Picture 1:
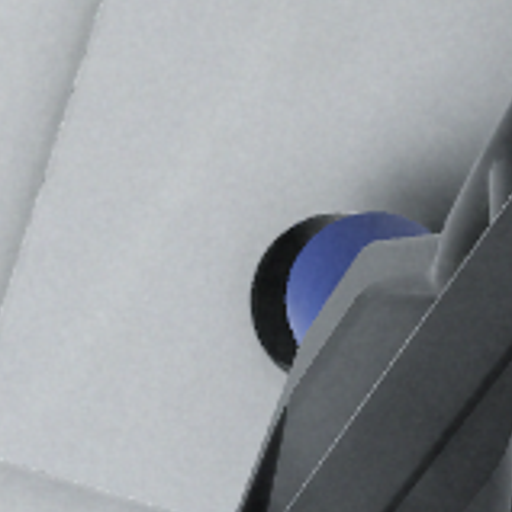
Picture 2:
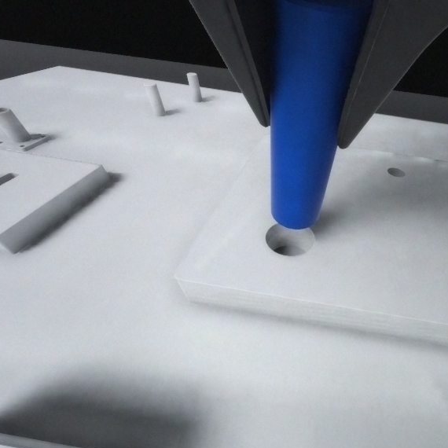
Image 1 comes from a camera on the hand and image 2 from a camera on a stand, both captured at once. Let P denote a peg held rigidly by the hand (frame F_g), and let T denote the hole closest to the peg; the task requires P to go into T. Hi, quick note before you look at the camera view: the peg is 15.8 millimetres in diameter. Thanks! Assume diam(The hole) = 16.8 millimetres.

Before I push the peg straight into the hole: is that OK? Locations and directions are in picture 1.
Not yet. Swing the peg's rear end 10° toward the top of the picture, pivoting on its leading end. Shift the peg 1 mm to the left and 1 mm toward the bottom of the picture. Then slide it straight in.
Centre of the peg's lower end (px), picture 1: [371, 295]
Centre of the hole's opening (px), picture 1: [339, 300]
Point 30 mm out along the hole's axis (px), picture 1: [393, 331]
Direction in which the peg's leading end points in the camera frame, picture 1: [-0.11, -0.18, 0.98]
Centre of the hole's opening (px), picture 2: [290, 237]
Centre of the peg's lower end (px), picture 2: [295, 210]
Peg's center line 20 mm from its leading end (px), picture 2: [302, 157]
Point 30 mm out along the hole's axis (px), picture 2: [294, 154]
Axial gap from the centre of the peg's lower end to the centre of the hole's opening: 11 mm
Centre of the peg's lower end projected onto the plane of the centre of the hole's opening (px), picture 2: [293, 234]
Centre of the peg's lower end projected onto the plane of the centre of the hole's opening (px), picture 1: [354, 286]
